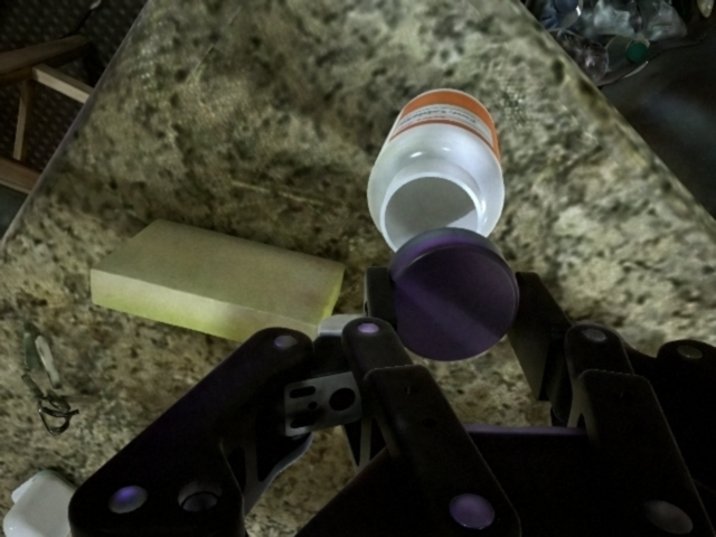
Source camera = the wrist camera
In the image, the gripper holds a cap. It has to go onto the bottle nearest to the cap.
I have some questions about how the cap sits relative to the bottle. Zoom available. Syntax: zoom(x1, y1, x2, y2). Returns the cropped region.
zoom(310, 130, 550, 370)
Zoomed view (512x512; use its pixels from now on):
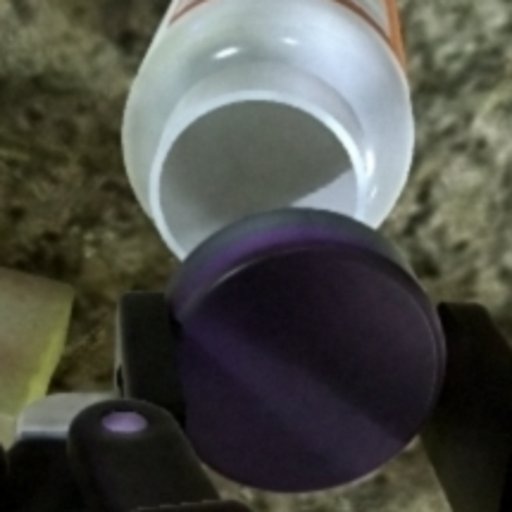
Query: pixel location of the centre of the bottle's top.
(256, 194)
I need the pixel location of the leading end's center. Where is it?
(288, 332)
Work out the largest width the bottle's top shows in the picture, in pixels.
219 px
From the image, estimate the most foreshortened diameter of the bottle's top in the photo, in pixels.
200 px
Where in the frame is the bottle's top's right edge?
(368, 205)
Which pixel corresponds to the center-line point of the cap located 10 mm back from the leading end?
(299, 364)
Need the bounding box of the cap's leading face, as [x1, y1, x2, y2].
[153, 205, 422, 447]
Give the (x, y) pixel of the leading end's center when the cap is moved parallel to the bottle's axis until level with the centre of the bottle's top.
(292, 272)
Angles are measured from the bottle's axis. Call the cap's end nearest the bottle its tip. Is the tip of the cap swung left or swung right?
It's swung left.
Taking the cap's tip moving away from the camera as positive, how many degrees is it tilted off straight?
4.0°
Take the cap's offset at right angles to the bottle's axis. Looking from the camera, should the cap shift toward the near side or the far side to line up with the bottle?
Near side
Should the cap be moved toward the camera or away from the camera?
toward the camera
